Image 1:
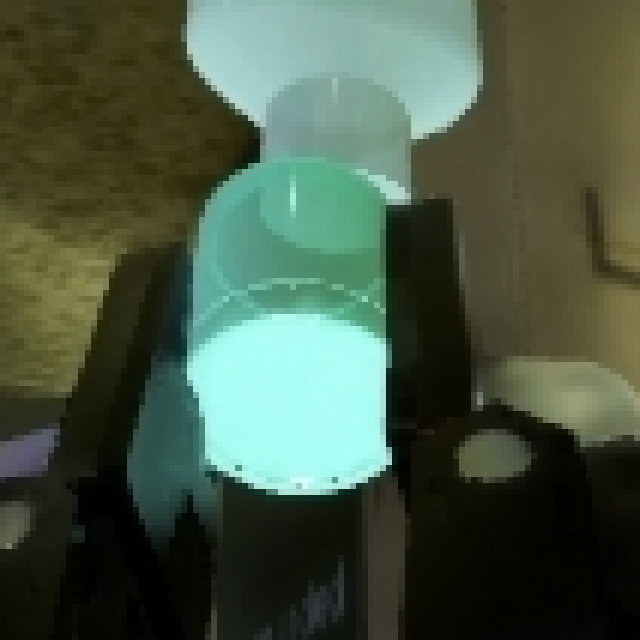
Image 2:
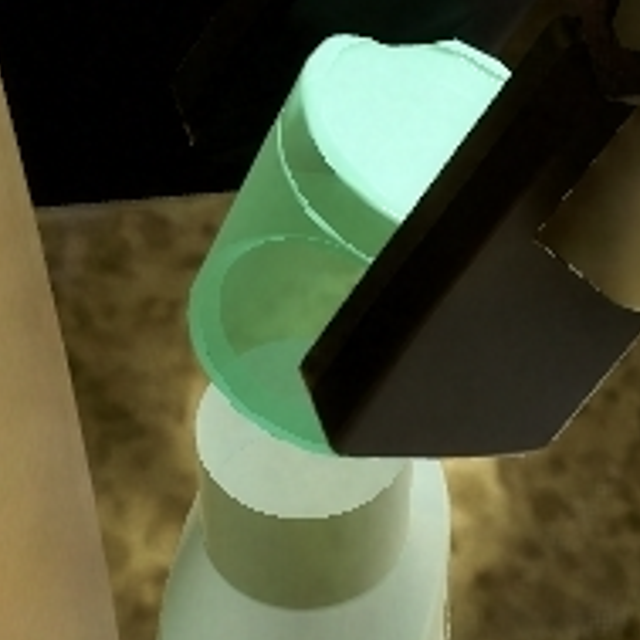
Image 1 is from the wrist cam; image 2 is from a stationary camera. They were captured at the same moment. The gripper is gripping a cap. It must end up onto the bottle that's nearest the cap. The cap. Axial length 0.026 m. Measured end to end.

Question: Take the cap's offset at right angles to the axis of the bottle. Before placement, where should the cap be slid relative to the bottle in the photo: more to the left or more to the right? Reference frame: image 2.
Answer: It should be slid more to the left.
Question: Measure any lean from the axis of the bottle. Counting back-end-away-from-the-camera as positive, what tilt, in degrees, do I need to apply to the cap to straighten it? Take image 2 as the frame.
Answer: -3 degrees
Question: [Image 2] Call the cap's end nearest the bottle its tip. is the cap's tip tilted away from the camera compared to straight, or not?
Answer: no
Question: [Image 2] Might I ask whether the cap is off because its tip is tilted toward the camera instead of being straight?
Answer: Yes
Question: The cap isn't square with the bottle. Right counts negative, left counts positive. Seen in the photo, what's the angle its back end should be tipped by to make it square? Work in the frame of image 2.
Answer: 21°
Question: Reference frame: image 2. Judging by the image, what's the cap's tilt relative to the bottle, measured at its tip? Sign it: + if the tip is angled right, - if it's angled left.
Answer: -21°
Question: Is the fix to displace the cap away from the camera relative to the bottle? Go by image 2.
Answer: No
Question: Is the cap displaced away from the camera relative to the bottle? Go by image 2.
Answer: Yes
